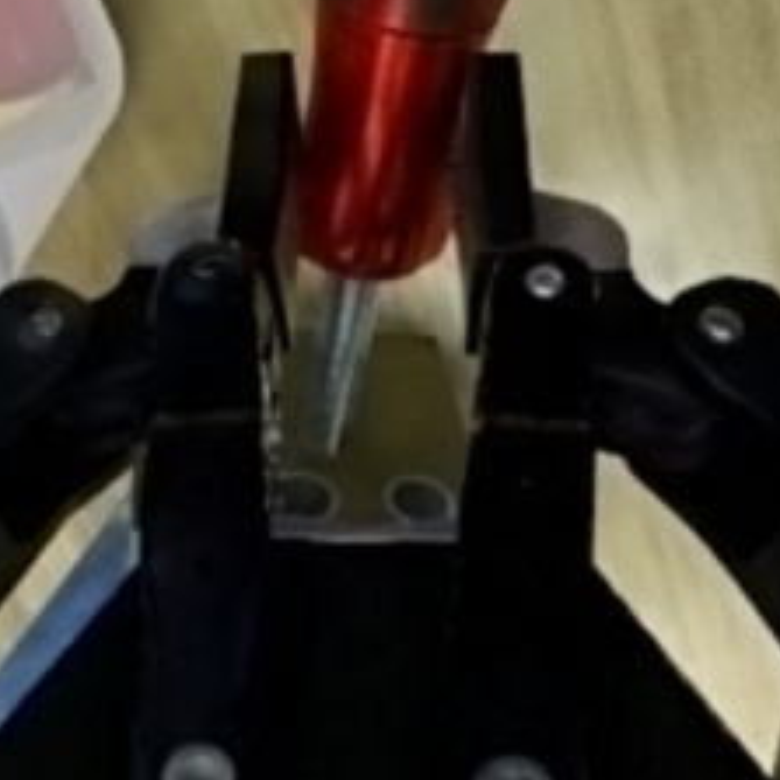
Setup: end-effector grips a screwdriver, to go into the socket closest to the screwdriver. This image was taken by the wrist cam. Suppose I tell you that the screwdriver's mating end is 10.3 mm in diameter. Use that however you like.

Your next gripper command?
Tilt the screwdriver's tail end 4° to the far side, pivoting on its leading end. Move the screwdriver 2 mm left and 7 mm to the near side. Then slide it straight in.
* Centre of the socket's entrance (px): (303, 497)
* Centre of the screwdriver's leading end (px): (322, 440)
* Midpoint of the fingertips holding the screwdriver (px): (381, 104)
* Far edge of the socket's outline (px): (307, 477)
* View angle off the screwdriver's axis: 44°
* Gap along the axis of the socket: 11 mm
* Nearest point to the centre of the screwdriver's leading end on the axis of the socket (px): (310, 459)
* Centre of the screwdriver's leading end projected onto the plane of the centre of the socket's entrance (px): (314, 477)
